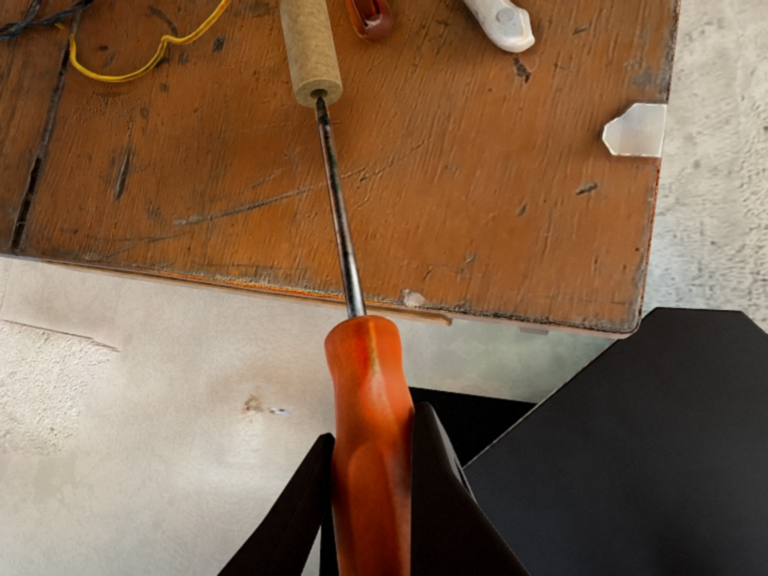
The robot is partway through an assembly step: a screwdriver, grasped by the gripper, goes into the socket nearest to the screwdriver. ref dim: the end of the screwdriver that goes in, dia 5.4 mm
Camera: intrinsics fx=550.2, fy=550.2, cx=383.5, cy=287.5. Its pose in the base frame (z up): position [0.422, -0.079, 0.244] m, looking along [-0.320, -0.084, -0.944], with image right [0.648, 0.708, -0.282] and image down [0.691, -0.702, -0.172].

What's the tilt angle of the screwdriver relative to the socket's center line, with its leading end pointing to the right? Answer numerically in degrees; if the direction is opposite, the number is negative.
0
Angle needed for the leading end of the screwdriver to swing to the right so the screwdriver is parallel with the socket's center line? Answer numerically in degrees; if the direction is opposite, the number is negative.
0
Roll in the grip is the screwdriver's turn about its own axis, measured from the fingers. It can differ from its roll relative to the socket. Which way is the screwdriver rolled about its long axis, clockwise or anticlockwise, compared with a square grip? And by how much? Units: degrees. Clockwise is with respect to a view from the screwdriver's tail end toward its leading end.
Can't tell exactly from this view: probably between 20° clockwise and 9° anticlockwise. I'd look again from closer, or from another side.
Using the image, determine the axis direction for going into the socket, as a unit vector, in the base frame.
[-0.85, 0.52, 0.00]
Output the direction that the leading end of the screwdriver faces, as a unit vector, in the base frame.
[-0.85, 0.40, -0.34]
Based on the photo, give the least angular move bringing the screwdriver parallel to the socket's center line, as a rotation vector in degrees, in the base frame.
[10, 17, -6]
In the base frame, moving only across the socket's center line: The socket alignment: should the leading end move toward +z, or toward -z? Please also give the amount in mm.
0 mm
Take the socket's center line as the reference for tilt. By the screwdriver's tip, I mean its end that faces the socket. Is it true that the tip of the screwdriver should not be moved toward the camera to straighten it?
No
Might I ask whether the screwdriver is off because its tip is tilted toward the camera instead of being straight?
No
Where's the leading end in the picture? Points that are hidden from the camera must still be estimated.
(319, 97)
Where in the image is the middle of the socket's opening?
(318, 94)
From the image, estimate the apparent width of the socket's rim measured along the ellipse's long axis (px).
18 px
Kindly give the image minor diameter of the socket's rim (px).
11 px
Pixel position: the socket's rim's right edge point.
(327, 92)
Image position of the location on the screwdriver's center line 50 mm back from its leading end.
(336, 189)
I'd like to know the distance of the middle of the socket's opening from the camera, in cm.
22.8 cm
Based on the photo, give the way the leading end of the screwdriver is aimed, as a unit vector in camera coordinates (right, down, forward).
[-0.17, -0.81, 0.56]
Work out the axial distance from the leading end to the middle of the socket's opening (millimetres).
1 mm
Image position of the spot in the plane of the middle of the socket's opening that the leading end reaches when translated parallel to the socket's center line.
(319, 94)
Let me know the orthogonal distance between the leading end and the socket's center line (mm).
0 mm
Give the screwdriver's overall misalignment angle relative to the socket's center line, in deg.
21°
